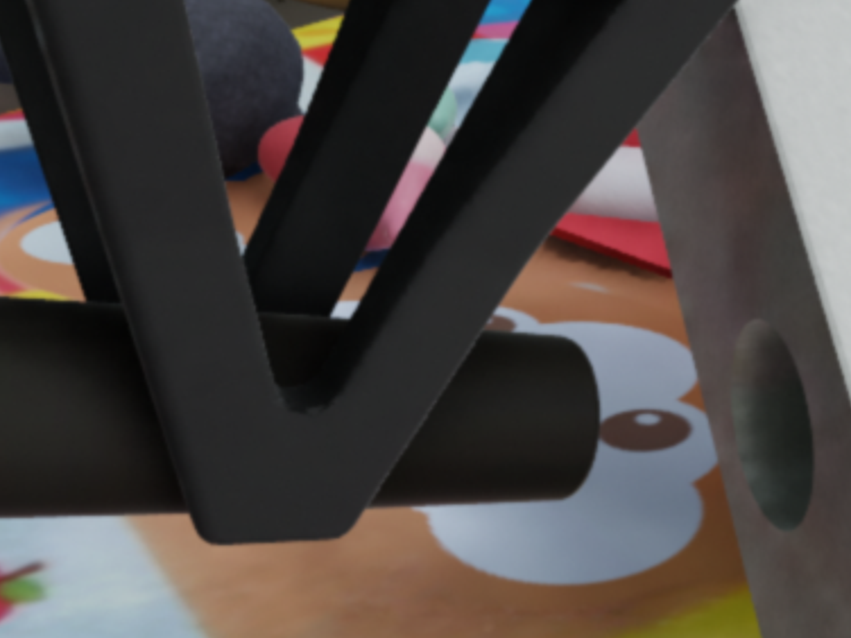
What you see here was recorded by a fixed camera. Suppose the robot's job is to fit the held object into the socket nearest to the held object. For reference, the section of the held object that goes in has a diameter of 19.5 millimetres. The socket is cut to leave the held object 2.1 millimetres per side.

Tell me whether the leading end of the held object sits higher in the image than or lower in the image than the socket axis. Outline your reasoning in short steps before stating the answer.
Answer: Leading end at [563, 417], socket at [769, 424]
Gap along the axis ≈ 23.6 mm
Pushed straight in, it lands at [765, 392]
Its miss has a component of 31.8 px toward the top of the picture
Scale that way ≈ 8.94 px/mm
Offset = 31.8 / 8.94 = 3.6 mm
Answer: higher
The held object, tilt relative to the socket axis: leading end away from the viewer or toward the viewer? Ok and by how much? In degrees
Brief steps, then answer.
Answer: If it were straight, the held object would be seen about 77° from end-on
It's seen about 62° from end-on
Its tail end leans 77 - 62 = 15° toward the viewer, so its leading end points away from the viewer
Answer: away, 15°
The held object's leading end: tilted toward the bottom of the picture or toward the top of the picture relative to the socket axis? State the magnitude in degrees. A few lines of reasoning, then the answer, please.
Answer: Leading end at [563, 417]
50 mm back along its center line: [95, 408]
If it were straight, that would be at [92, 475]
The difference has a component of 61.9 px toward the top of the picture
At about 10.21 px/mm, that's 61.9 / 10.21 = 6.1 mm
Its tail end leans asin(6.1 / 50) = 7° that way, so its leading end points toward the bottom of the picture
Answer: down, 7°
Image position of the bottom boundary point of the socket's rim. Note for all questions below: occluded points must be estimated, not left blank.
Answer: [785, 531]
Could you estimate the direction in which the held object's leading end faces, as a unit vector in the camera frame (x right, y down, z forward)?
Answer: [0.90, 0.08, 0.42]
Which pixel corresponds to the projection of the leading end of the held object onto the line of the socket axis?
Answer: [567, 450]
